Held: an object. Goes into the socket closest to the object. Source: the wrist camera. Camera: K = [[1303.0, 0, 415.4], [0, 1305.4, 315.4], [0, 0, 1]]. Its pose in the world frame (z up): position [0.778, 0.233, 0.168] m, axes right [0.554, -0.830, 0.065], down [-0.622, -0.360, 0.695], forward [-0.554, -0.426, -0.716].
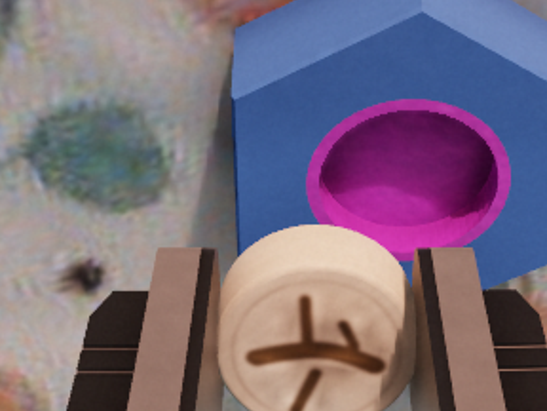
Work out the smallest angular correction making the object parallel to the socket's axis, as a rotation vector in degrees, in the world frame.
[6, -10, 0]
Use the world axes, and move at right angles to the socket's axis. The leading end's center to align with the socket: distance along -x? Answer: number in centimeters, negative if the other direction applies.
-0.25
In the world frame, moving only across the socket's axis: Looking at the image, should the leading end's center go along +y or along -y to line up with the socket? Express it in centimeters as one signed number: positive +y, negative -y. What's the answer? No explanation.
-1.45
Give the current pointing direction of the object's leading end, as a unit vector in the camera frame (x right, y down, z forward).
[-0.07, -0.54, 0.84]
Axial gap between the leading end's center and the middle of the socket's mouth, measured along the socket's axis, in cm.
3.15 cm
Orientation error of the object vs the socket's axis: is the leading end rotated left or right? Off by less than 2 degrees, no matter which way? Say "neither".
neither
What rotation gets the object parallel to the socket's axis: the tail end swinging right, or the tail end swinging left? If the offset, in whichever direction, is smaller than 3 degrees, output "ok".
ok
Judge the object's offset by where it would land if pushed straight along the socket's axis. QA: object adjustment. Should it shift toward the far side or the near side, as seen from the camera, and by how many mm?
Far side, 6.2 mm
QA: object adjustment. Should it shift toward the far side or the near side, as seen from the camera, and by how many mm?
Far side, 6.2 mm
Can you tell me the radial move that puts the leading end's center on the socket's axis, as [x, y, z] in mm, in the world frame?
[2.5, -14.5, 0.0]
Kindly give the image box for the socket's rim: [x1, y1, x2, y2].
[319, 110, 498, 252]
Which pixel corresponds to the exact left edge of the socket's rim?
[319, 189]
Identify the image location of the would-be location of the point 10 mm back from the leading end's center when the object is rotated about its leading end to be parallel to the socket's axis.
[317, 365]
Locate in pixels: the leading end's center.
[316, 308]
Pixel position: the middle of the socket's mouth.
[408, 184]
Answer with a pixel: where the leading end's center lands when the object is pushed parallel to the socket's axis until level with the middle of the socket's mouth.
[314, 155]
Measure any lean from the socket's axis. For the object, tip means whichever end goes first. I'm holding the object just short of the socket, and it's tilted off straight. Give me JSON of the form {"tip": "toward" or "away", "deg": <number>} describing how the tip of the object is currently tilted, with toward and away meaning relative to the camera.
{"tip": "away", "deg": 11.7}
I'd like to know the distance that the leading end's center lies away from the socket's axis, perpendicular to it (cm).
1.47
